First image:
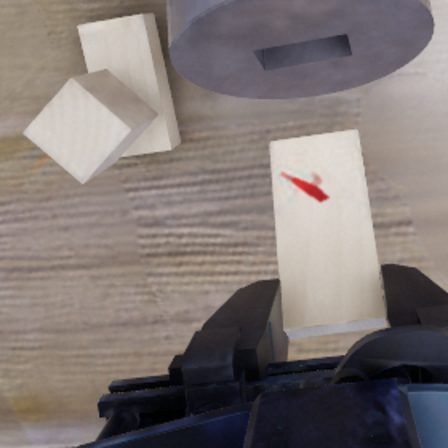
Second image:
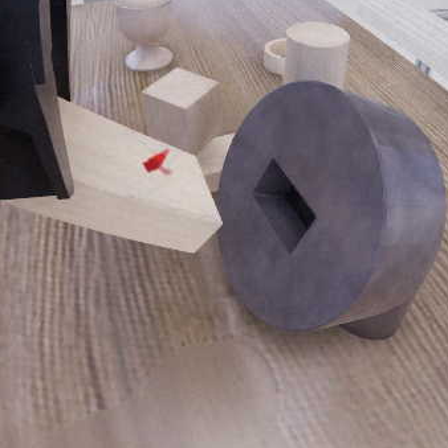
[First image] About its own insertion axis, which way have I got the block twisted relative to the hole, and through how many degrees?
Clockwise, through 5 degrees.
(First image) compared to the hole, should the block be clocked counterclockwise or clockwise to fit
counterclockwise
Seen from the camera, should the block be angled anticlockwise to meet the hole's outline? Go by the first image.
Yes
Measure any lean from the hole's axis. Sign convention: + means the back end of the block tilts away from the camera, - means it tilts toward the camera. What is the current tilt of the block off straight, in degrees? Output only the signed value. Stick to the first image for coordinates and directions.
-12
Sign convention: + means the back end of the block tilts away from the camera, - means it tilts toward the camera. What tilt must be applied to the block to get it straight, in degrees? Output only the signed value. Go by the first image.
+12
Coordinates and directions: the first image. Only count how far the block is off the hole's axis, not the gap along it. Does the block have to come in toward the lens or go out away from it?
in
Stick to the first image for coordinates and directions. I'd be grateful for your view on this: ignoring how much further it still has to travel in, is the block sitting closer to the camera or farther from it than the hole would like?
farther
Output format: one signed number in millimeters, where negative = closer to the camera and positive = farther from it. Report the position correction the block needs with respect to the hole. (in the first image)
-3.2
